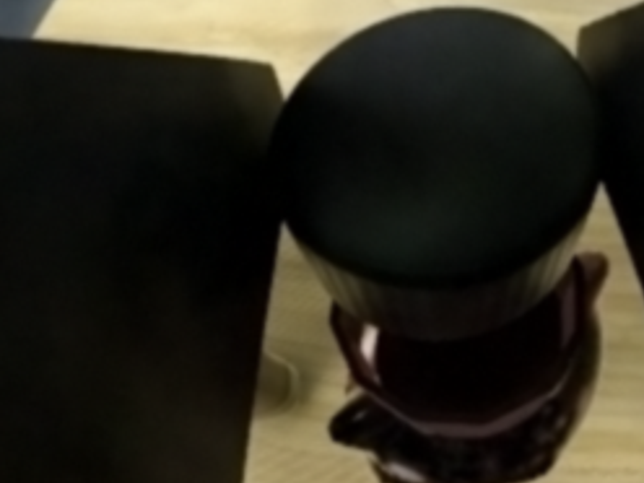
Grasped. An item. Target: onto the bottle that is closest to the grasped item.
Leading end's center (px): (441, 200)
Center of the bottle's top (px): (456, 297)
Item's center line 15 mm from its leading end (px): (434, 143)
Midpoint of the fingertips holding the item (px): (419, 75)
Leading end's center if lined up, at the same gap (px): (455, 289)
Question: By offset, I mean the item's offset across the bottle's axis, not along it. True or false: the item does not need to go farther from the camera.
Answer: True
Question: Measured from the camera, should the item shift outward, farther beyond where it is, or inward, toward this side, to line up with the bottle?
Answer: Inward
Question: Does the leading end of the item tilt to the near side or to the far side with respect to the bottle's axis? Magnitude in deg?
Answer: 1 deg to the far side
